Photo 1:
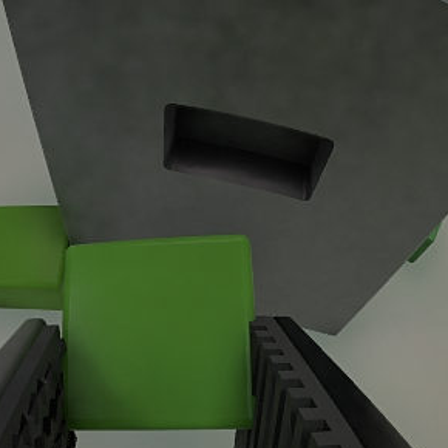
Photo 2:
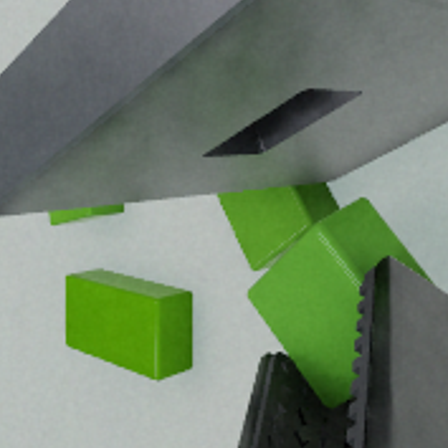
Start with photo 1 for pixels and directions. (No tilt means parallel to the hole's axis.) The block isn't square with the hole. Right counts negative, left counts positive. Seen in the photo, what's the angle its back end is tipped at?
-14.7°

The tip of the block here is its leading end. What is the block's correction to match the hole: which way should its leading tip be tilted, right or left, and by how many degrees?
Right, 14.7 degrees

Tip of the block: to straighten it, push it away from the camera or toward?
Away

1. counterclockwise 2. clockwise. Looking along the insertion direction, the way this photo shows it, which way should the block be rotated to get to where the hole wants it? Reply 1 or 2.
2

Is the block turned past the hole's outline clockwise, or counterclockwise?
counterclockwise

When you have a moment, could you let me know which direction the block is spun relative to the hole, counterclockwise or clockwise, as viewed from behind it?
Counterclockwise

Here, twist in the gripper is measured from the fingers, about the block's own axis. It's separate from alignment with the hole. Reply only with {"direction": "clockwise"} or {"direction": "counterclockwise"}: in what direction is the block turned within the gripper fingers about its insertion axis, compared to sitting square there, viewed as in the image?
{"direction": "counterclockwise"}

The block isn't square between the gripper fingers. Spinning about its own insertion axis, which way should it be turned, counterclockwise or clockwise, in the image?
clockwise

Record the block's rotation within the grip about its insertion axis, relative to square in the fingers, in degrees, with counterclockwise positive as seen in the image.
+8.2°

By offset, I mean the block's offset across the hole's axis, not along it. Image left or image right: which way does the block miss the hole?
Image left

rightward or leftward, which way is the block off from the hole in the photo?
leftward

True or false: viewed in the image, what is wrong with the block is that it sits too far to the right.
False

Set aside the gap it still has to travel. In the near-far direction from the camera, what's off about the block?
It's too far from the camera.

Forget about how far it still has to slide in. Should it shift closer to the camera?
Yes

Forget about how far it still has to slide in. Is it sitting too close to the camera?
No
